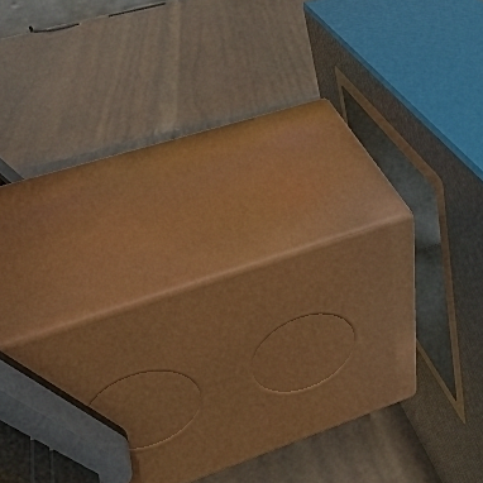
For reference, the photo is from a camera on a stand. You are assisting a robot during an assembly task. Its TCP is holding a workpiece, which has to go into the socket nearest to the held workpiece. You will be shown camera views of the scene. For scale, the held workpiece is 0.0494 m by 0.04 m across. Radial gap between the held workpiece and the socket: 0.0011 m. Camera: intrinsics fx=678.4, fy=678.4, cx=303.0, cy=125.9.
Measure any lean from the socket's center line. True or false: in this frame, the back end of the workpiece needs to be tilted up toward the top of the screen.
False

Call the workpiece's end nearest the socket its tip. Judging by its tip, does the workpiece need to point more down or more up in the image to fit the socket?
up

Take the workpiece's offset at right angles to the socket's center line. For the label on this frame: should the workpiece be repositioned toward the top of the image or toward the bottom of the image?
Bottom

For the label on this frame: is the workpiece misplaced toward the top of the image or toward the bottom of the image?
Top

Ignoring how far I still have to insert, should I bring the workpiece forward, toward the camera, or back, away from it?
I should bring it forward.

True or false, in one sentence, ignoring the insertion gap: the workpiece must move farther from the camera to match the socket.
False, it must not move farther from the camera.

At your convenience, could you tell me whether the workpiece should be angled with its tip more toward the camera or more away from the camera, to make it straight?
Toward

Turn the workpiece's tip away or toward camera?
toward

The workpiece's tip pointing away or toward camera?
away
